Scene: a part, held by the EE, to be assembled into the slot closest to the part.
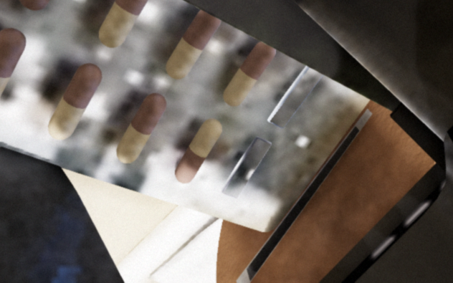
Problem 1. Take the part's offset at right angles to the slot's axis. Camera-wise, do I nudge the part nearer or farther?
farther

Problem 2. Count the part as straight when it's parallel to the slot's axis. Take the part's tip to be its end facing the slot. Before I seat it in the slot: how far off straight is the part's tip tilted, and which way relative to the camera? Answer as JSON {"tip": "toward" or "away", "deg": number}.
{"tip": "away", "deg": 4}

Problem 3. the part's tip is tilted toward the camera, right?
no

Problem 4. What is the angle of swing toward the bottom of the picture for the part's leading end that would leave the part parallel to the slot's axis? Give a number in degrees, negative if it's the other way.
1

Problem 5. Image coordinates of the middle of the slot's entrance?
(300, 206)

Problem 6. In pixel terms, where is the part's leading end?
(324, 159)

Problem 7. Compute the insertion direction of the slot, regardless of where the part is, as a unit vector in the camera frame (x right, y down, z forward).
[0.79, 0.40, 0.45]

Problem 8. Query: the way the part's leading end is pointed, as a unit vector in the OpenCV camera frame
[0.77, 0.38, 0.51]

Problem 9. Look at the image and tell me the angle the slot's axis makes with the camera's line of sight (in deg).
54°

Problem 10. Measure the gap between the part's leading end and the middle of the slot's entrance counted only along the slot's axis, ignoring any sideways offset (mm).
2 mm

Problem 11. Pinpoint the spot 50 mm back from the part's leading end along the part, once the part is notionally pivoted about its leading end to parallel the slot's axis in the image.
(178, 89)

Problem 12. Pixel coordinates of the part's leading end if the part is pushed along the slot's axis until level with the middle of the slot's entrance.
(330, 162)
